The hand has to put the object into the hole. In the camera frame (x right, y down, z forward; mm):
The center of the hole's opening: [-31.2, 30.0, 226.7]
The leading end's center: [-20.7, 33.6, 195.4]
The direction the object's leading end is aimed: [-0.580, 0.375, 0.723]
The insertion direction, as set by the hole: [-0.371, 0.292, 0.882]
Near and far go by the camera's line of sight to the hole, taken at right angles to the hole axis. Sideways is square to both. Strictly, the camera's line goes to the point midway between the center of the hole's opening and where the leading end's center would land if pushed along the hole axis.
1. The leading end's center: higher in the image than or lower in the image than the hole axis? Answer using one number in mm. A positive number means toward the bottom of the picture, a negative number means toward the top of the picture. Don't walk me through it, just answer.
11
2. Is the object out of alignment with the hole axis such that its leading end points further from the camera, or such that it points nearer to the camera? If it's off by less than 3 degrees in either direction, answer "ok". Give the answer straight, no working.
nearer
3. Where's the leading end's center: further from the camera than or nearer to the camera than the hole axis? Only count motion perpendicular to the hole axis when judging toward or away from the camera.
nearer
